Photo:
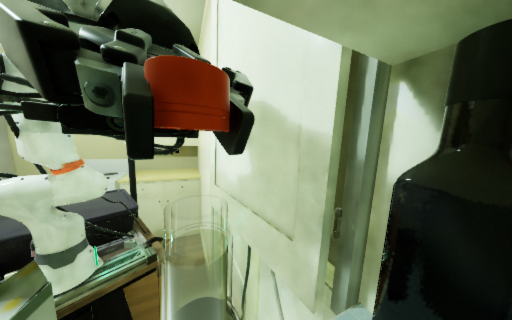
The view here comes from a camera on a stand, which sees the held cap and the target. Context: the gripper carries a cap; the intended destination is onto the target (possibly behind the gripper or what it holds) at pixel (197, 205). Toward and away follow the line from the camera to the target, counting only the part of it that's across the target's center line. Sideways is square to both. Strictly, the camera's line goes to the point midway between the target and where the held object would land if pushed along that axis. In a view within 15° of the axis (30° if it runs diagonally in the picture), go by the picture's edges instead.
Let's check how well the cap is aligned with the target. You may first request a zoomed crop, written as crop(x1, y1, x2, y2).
crop(80, 30, 290, 240)
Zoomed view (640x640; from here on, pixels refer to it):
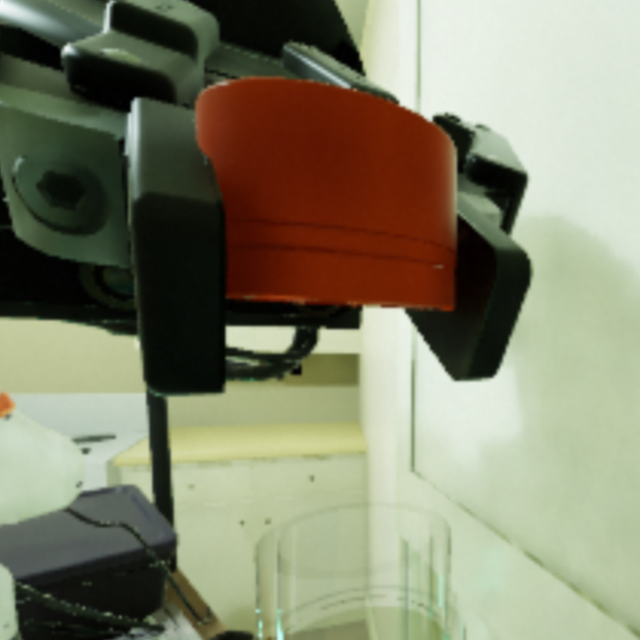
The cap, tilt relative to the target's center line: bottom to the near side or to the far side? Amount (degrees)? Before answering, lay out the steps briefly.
Bottom at (340, 304)
20 mm back along its center line: (338, 153)
If it were straight, that would be at (339, 154)
The difference has a component of 1.3 px to the near side
At about 2.47 px/mm, that's 1.3 / 2.47 = 0.5 mm
Its top leans asin(0.5 / 20) = 1° that way, so its bottom points to the far side
So: 1° to the far side
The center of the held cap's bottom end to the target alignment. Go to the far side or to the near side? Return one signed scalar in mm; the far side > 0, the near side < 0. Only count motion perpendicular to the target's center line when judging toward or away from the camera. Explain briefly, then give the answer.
Bottom at (340, 304), target at (359, 533)
Gap along the axis ≈ 32.7 mm
Pushed straight on, it lands at (343, 525)
Its miss has a component of 9.7 px to the far side
Scale that way ≈ 2.69 px/mm
Offset = 9.7 / 2.69 = 3.6 mm
So: -3.6
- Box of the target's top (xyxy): [255, 501, 450, 579]
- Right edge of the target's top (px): (449, 523)
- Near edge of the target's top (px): (361, 578)
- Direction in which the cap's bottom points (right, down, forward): [-0.05, 0.99, 0.16]
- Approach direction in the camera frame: [-0.04, 0.99, 0.13]
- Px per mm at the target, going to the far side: 2.8
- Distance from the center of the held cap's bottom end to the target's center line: 4.2 mm
